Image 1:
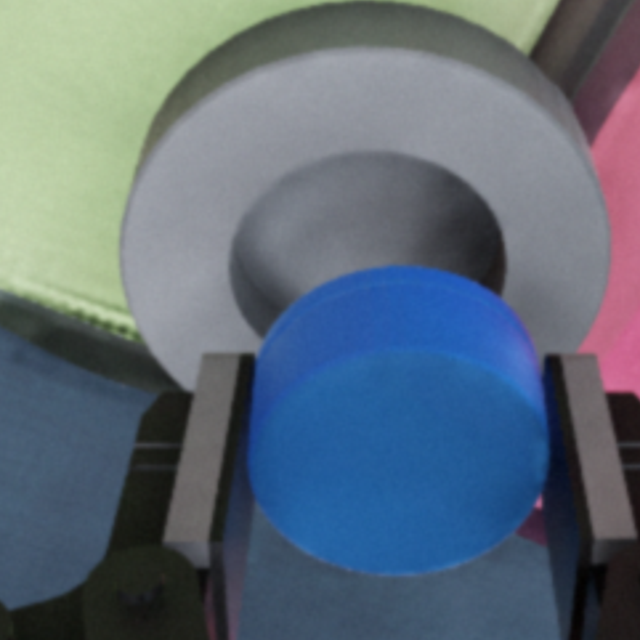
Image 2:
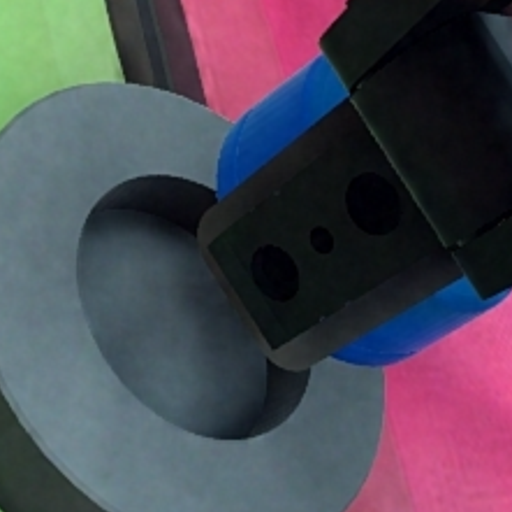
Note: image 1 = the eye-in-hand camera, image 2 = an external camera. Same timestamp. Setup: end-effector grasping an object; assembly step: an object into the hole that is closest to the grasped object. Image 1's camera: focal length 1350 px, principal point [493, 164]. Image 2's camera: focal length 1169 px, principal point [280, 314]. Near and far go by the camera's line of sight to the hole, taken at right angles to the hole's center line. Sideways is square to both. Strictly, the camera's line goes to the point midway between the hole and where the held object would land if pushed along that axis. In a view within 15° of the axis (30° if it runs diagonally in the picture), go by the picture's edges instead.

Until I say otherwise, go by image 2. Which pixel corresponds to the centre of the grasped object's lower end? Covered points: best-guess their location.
[329, 234]
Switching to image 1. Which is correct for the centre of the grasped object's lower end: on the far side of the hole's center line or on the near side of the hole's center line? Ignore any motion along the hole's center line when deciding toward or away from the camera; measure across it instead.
Far side
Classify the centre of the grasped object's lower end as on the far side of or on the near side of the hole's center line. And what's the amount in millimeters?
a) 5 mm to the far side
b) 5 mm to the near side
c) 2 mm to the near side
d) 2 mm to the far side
d
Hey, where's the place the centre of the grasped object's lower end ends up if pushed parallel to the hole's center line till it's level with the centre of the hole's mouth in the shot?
[394, 280]
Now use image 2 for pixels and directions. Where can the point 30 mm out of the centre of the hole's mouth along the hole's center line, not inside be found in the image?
[335, 211]
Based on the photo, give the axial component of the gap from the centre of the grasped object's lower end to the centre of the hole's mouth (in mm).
24 mm
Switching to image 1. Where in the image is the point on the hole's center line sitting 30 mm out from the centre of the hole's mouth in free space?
[370, 395]
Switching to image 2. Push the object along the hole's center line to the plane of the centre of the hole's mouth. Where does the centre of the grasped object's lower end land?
[225, 305]
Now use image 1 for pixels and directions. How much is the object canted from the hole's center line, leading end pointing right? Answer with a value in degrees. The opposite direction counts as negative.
+0.3
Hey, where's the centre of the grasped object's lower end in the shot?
[398, 379]
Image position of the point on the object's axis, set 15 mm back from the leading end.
[400, 451]
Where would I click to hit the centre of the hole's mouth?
[369, 270]
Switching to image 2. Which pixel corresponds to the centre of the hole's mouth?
[202, 303]
